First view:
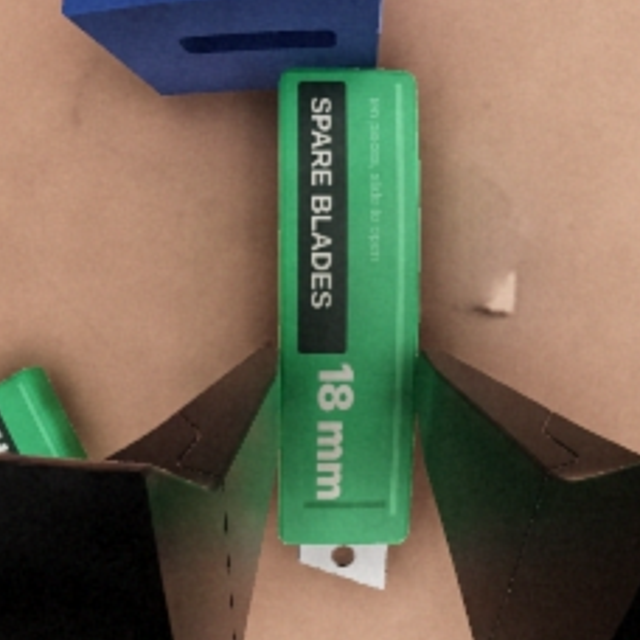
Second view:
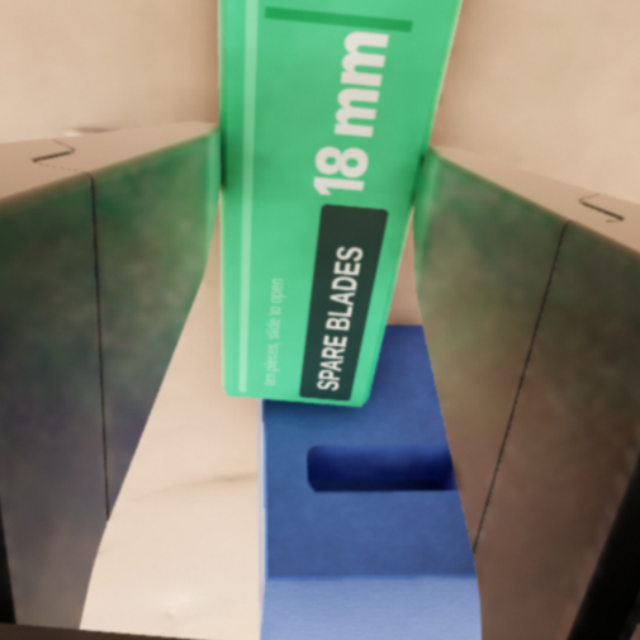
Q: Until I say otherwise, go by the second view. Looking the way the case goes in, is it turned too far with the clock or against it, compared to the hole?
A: With it
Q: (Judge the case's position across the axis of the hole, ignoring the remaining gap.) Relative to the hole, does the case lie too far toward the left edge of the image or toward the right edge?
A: It lies too far toward the left edge.
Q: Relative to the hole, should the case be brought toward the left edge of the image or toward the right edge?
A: It should be brought toward the right edge.
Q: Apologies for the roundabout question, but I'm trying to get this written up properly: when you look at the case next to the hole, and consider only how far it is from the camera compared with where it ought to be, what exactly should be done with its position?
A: Move it closer to the camera
